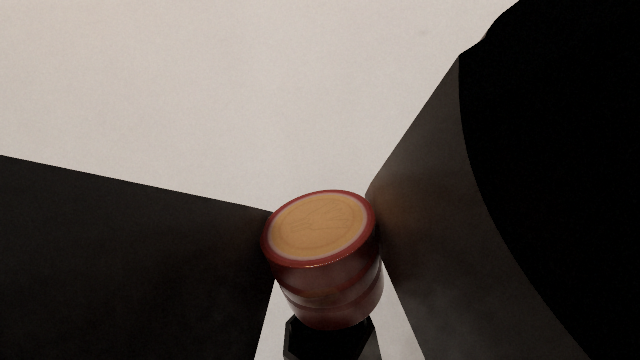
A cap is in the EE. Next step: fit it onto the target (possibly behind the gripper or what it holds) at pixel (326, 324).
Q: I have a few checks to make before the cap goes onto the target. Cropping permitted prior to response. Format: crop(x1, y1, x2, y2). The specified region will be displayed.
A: crop(250, 110, 500, 360)
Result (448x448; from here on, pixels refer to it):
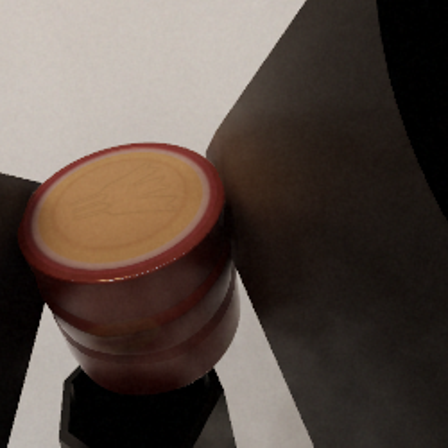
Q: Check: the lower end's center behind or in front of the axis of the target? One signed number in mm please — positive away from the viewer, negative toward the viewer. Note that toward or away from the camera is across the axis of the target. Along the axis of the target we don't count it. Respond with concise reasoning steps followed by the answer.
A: Lower end at (150, 302), target at (137, 384)
Gap along the axis ≈ 8.0 mm
Pushed straight on, it lands at (159, 341)
Its miss has a component of 34.8 px away from the viewer
Scale that way ≈ 4.46 px/mm
Offset = 34.8 / 4.46 = 7.8 mm
=> 7.8
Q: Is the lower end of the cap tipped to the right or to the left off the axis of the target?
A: Right
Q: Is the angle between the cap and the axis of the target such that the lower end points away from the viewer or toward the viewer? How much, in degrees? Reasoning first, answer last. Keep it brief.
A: If it were straight, the cap would be seen about 57° from end-on
It's seen about 39° from end-on
Its tail end leans 57 - 39 = 18° toward the viewer, so its lower end points away from the viewer
=> Away, 18°
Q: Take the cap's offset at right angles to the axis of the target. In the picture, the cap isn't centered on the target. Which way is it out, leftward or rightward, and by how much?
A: Rightward, 5.3 mm
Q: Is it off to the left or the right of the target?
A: right
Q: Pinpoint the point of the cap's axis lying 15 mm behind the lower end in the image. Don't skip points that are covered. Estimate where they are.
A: (131, 241)
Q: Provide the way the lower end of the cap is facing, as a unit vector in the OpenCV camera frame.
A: [0.23, 0.87, 0.43]
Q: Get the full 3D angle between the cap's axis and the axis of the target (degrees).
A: 18°
